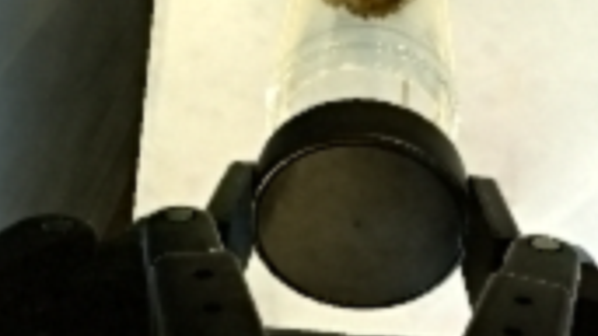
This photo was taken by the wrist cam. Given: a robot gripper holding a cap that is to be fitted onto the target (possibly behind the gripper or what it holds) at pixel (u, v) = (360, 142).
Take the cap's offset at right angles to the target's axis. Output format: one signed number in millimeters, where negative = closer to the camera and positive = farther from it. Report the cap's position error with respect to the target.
11.4
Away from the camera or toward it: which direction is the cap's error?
Away from the camera.
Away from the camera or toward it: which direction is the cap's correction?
Toward the camera.
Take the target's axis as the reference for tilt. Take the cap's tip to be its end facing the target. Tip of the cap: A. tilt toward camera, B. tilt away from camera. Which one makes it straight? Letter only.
A
